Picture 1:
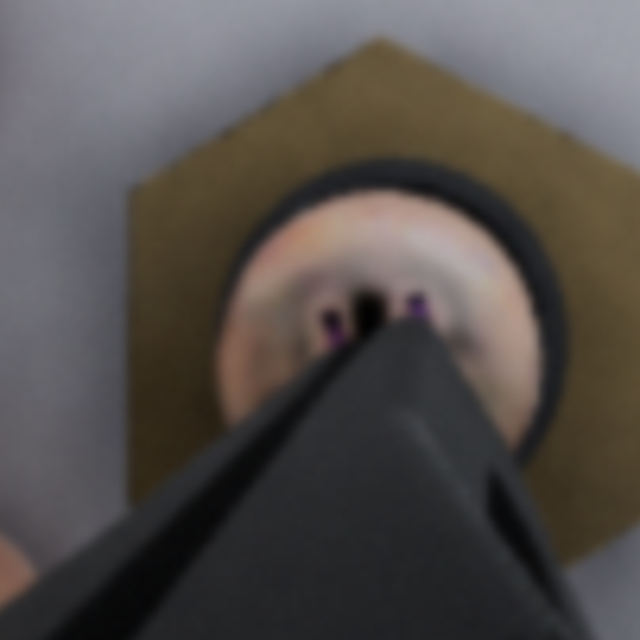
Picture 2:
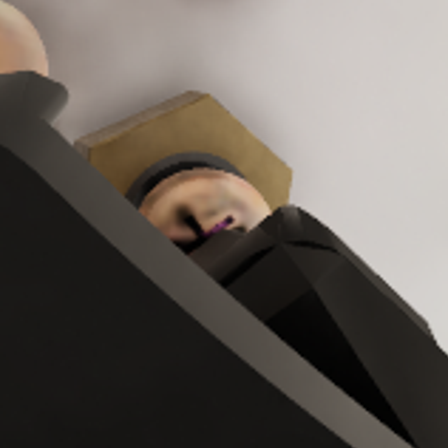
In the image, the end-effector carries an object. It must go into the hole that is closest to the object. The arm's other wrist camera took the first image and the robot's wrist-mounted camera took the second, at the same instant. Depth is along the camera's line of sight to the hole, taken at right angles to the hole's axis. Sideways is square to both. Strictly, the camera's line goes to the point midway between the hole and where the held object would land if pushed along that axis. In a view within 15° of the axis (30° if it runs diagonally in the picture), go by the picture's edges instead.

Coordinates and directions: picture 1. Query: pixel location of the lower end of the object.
(386, 339)
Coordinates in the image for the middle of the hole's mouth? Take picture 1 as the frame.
(389, 340)
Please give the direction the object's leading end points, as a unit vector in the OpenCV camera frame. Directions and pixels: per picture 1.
[0.22, -0.07, 0.97]
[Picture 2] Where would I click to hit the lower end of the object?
(199, 230)
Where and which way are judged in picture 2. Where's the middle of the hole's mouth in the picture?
(189, 226)
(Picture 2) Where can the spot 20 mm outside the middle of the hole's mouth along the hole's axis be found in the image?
(239, 250)
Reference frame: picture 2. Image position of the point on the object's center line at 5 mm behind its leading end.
(204, 236)
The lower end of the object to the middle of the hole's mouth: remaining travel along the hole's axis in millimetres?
4.0 mm
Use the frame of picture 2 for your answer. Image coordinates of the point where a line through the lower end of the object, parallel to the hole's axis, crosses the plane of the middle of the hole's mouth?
(190, 226)
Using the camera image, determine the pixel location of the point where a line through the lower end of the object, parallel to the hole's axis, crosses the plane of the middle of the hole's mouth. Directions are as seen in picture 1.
(388, 337)
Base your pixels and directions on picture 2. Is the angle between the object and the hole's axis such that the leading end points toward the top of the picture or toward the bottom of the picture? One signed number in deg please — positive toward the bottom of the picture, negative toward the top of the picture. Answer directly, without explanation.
-7.6
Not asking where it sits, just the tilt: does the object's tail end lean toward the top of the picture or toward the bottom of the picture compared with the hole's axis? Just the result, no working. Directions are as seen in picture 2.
down
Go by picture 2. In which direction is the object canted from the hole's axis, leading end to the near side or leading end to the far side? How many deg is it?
far side, 15.6 deg
